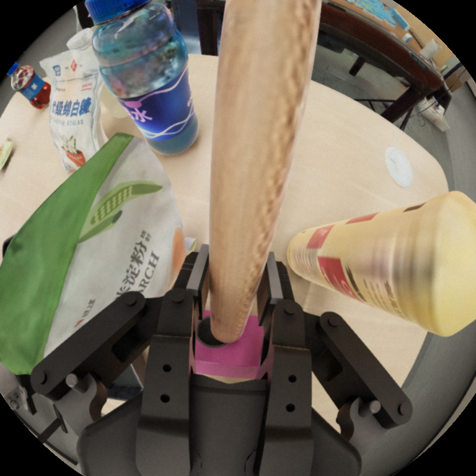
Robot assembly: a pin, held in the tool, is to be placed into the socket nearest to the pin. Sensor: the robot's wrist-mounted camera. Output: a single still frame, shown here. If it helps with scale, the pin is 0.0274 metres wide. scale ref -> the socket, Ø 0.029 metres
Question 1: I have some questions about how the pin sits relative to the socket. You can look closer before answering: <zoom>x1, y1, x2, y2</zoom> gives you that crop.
<zoom>150, 200, 310, 360</zoom>
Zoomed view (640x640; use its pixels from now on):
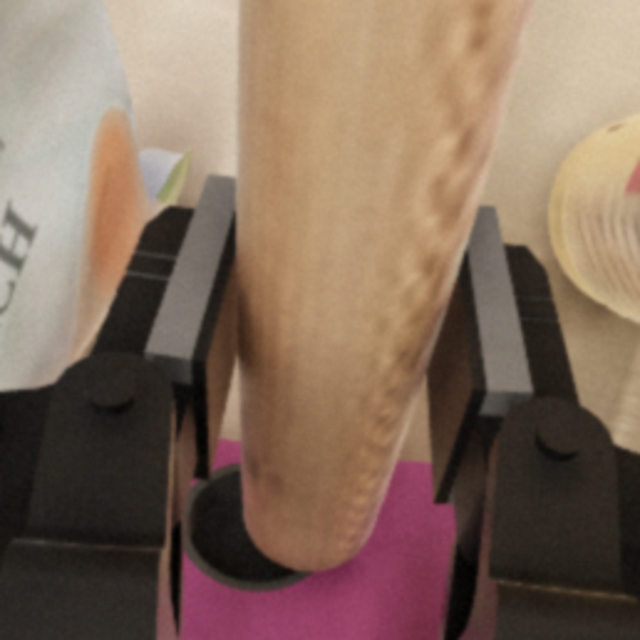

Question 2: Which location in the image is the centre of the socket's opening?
(255, 523)

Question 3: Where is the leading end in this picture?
(308, 513)

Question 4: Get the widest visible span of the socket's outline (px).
136 px

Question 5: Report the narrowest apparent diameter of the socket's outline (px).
112 px

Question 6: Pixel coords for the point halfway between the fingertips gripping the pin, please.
(342, 270)

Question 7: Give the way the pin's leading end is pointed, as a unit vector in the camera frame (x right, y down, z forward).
[-0.10, 0.75, 0.66]

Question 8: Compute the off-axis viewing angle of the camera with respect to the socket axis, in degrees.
31 degrees

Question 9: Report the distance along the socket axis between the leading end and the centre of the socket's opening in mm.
5 mm

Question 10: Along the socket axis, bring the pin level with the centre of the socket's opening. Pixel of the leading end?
(307, 524)

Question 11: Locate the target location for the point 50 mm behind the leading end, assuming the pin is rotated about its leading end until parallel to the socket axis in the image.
(332, 352)

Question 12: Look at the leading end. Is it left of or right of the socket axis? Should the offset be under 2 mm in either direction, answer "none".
Right

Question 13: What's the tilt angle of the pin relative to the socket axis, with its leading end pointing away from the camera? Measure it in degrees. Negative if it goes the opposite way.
10

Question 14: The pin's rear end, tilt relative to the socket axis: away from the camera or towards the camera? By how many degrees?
Towards, 10 degrees

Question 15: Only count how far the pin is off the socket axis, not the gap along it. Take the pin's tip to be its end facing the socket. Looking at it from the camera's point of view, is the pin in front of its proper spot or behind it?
behind

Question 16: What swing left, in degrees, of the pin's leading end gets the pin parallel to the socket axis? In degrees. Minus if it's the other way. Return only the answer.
1

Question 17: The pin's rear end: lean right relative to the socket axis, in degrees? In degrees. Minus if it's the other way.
-1
